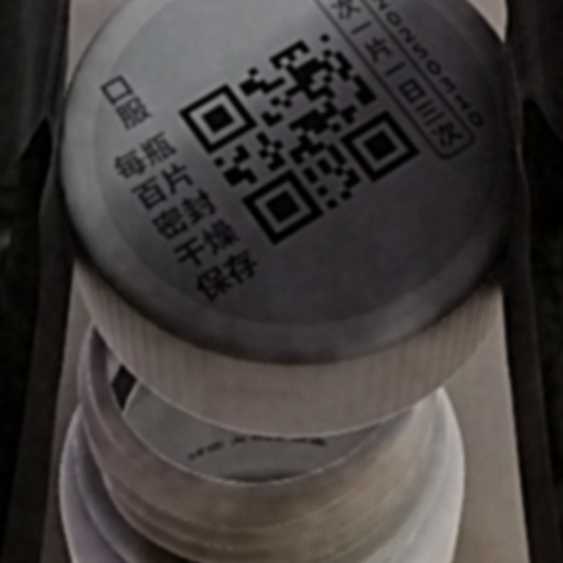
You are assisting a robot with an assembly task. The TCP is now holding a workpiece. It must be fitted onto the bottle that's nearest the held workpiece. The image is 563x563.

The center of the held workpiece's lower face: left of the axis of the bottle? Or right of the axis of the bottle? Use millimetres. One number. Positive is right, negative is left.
3
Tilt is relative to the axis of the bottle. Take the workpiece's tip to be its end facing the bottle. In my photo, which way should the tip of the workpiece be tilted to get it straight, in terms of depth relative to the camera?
Toward the camera
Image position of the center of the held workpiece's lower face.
(298, 217)
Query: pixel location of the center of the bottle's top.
(260, 343)
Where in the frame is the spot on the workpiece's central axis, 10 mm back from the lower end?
(298, 142)
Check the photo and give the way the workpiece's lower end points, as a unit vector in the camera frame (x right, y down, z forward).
[-0.07, 0.50, 0.86]
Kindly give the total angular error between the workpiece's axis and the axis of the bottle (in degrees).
12°
